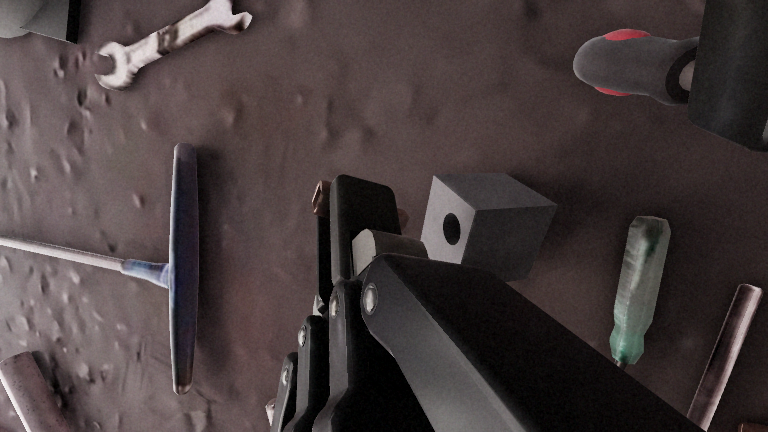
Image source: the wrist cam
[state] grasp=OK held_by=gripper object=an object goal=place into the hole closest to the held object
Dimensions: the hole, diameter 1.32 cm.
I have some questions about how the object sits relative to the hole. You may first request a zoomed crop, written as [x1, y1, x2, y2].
[280, 110, 510, 340]
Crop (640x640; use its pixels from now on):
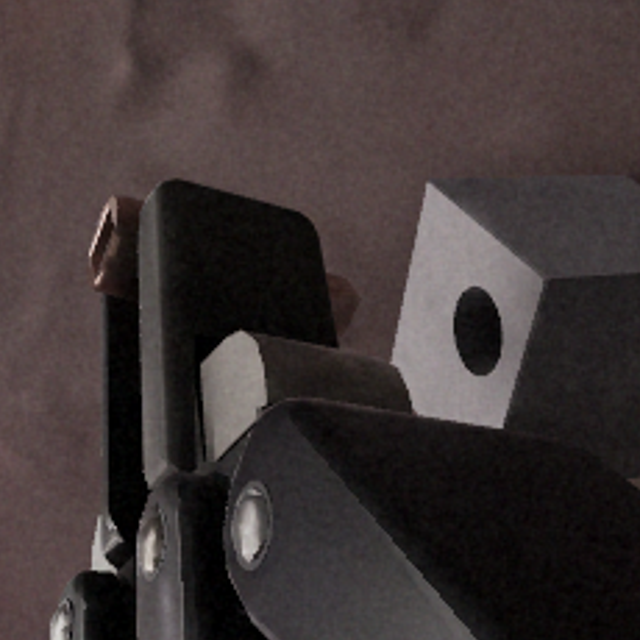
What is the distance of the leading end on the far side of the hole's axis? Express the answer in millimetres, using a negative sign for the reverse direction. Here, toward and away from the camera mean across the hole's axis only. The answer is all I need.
-2.6
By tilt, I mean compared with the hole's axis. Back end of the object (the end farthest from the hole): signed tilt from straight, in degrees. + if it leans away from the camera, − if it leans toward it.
-6°
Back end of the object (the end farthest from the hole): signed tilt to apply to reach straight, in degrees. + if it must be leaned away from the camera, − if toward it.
6°
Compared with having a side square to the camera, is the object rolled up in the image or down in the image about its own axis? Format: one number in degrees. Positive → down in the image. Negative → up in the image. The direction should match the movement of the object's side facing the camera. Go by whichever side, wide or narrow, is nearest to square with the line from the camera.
22
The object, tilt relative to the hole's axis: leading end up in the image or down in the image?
Down
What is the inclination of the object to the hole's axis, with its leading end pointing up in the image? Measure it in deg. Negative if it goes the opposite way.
-17
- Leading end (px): [345, 307]
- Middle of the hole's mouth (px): [476, 331]
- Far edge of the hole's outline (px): [453, 332]
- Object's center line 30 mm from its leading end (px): [133, 249]
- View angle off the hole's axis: 58 degrees
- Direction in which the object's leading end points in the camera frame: [0.88, 0.24, 0.41]
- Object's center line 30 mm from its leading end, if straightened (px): [122, 323]
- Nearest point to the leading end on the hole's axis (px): [341, 342]
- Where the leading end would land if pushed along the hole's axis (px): [483, 298]
